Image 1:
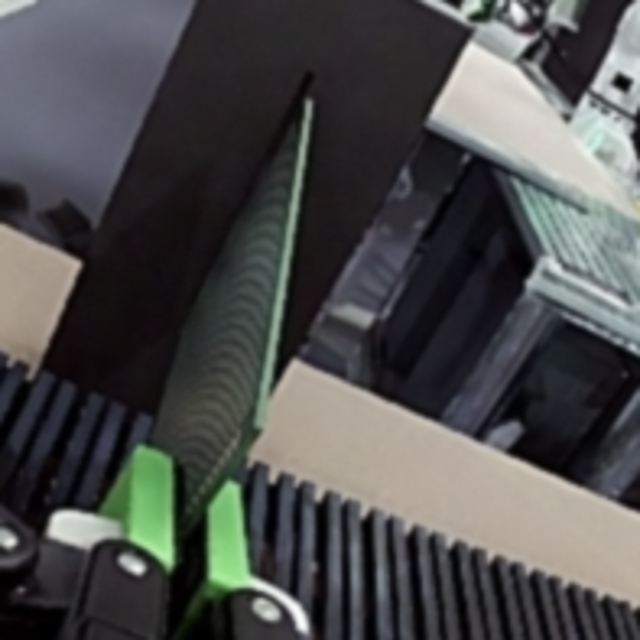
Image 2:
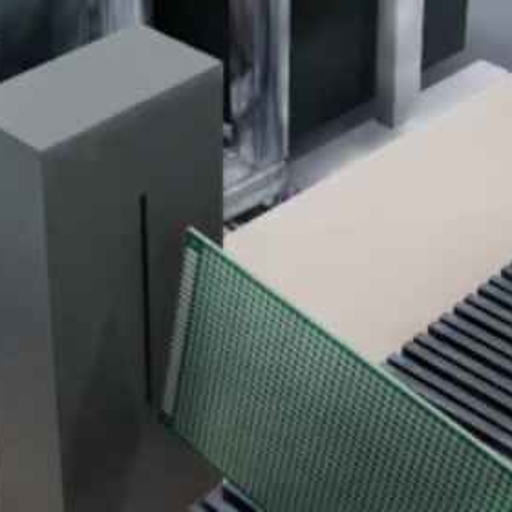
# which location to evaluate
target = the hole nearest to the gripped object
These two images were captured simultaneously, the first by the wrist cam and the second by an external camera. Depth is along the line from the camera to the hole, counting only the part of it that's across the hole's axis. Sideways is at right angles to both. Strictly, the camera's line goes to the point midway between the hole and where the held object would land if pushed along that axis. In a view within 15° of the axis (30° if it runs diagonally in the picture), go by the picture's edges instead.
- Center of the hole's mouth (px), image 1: [249, 197]
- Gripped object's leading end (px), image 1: [244, 218]
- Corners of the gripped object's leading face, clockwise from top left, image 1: [307, 98], [312, 100], [190, 320], [185, 318]
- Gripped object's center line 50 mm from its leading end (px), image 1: [218, 328]
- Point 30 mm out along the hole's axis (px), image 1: [240, 237]
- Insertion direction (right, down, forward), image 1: [0.14, -0.41, 0.90]
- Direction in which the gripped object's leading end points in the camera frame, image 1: [0.18, -0.55, 0.82]
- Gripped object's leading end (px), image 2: [173, 327]
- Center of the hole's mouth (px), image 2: [146, 306]
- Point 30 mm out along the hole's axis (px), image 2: [216, 352]
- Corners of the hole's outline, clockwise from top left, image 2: [139, 196], [146, 193], [152, 406], [146, 410]
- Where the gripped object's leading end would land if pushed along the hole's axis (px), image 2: [147, 310]
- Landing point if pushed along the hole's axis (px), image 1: [247, 203]
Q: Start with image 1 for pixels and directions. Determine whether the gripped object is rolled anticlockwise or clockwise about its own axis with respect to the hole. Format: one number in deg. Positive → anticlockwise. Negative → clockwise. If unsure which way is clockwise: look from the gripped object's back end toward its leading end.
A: -1.0
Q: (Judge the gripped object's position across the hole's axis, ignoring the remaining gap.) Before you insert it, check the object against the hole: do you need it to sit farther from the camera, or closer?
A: Closer
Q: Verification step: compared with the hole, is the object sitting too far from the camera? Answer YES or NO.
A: YES
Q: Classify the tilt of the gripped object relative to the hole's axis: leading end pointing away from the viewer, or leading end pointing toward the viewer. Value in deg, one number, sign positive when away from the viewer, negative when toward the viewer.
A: -9.6
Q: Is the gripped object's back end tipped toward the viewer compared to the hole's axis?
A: No
